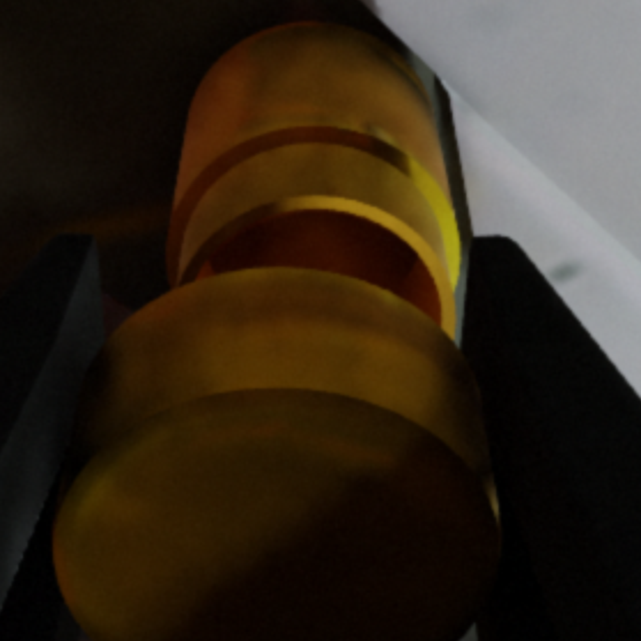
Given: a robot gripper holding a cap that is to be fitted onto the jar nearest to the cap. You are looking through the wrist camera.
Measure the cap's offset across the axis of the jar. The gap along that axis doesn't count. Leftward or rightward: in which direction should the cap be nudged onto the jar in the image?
Rightward

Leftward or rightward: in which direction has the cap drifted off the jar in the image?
Leftward

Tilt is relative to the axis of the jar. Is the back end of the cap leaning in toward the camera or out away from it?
away

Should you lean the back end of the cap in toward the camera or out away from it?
toward

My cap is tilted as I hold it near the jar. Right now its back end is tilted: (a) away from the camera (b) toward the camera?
a

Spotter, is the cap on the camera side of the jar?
Yes

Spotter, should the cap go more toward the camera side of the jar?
No
